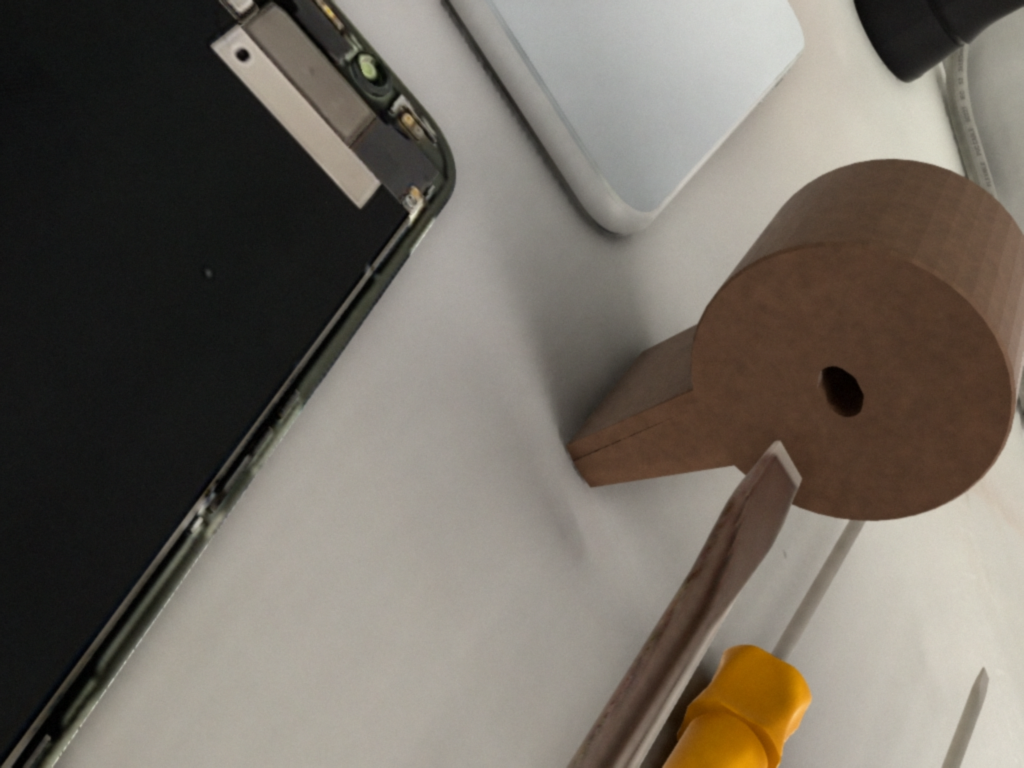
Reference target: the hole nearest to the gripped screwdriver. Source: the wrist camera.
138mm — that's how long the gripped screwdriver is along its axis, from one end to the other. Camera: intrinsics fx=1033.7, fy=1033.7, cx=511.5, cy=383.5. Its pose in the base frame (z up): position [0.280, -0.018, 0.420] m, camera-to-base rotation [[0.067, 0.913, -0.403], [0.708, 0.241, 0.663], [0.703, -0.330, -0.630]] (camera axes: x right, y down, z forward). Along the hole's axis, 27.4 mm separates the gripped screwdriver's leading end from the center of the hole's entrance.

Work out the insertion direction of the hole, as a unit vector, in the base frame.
[-0.70, 0.71, 0.00]
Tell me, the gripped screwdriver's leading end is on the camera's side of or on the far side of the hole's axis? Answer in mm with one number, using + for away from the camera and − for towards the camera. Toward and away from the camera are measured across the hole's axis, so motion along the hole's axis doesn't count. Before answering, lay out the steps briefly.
Leading end at [788, 460], hole at [840, 391]
Gap along the axis ≈ 27.4 mm
Pushed straight in, it lands at [839, 354]
Its miss has a component of 34.7 px towards the camera
Scale that way ≈ 6.36 px/mm
Offset = 34.7 / 6.36 = 5.5 mm
=> -5.5
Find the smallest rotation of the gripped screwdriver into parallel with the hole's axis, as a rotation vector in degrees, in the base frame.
[-8, -8, -4]
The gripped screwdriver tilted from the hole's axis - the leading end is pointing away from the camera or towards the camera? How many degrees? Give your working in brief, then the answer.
If it were straight, the gripped screwdriver would be seen about 36° from end-on
It's seen about 47° from end-on
Its rear end leans 47 - 36 = 11° away from the camera, so its leading end points towards the camera
=> 11 degrees towards
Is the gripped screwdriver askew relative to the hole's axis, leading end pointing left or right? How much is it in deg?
4 degrees right
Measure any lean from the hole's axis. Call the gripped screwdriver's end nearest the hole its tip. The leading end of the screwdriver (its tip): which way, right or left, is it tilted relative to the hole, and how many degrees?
Right, 4°
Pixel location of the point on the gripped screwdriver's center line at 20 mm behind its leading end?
[715, 580]
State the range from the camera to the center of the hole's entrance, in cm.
15.0 cm
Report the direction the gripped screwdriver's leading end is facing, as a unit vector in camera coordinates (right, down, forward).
[0.54, -0.58, 0.61]
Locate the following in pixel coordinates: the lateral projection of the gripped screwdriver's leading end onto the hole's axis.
[790, 502]
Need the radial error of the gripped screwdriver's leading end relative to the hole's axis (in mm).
5.9
